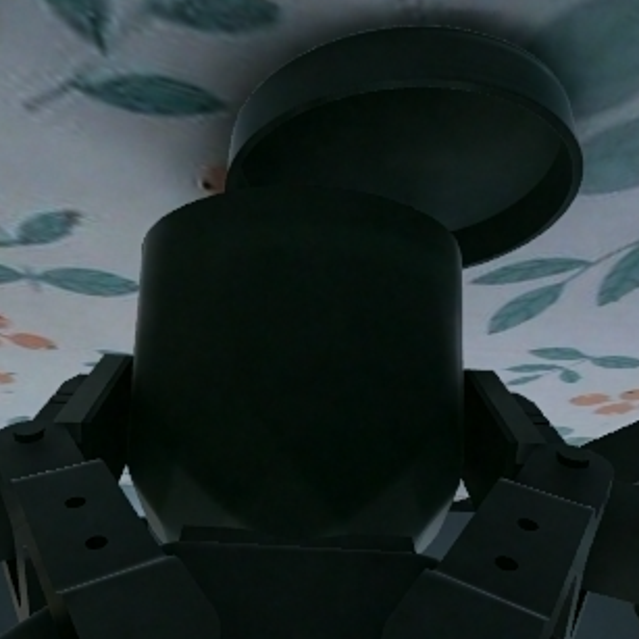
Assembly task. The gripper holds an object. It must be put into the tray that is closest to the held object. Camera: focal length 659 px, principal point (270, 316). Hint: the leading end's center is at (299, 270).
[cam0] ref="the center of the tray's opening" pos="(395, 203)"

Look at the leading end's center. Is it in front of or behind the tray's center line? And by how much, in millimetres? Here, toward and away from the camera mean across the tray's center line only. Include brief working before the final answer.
Leading end at (299, 270), tray at (395, 203)
Gap along the axis ≈ 15.8 mm
Pushed straight in, it lands at (301, 215)
Its miss has a component of 10.4 px away from the viewer
Scale that way ≈ 2.17 px/mm
Offset = 10.4 / 2.17 = 4.8 mm
So: Behind, 4.8 mm
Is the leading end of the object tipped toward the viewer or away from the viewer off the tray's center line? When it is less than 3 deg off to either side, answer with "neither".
neither
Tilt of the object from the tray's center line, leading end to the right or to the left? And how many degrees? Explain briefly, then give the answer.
Leading end at (299, 270)
50 mm back along its center line: (292, 477)
If it were straight, that would be at (293, 476)
The difference has a component of 1.4 px to the left
At about 4.59 px/mm, that's 1.4 / 4.59 = 0.3 mm
Its back end leans asin(0.3 / 50) = 0° that way
So: 0 deg
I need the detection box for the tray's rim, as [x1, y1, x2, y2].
[233, 88, 573, 276]
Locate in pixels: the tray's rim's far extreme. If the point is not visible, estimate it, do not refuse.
(387, 276)
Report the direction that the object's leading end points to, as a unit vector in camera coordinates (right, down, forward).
[0.05, -0.93, 0.36]
